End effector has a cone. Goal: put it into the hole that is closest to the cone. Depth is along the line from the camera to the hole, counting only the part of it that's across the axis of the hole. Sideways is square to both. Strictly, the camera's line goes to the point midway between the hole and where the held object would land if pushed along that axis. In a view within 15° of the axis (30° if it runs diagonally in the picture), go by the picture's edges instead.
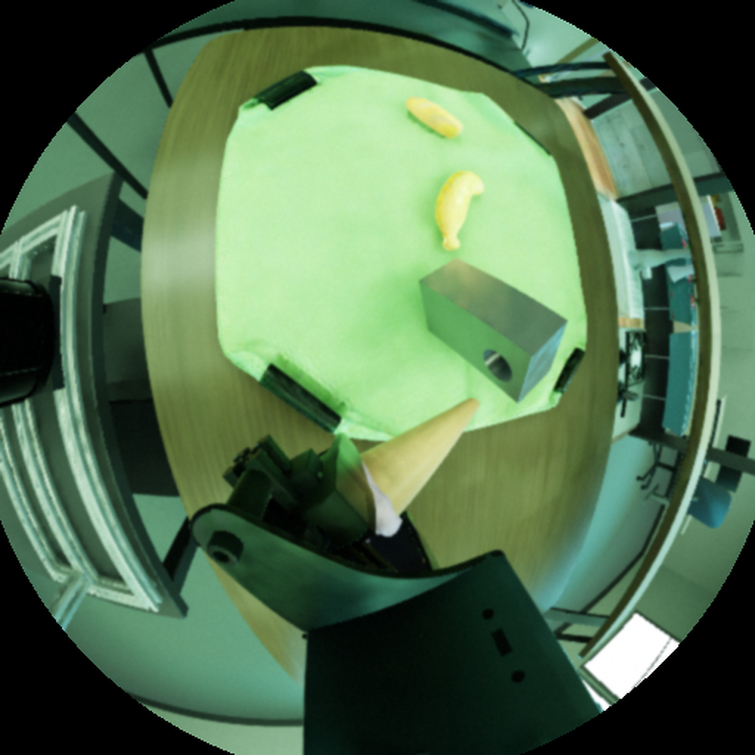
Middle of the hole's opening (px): [497, 366]
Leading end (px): [477, 400]
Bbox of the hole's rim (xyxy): [483, 349, 512, 382]
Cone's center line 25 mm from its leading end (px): [435, 437]
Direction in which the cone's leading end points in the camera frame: [0.79, -0.58, 0.21]
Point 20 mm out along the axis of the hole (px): [467, 392]
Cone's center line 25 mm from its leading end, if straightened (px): [433, 436]
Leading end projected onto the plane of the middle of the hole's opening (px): [505, 375]

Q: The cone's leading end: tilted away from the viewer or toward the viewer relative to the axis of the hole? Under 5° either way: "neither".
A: neither

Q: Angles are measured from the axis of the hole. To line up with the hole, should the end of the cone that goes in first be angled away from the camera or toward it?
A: toward
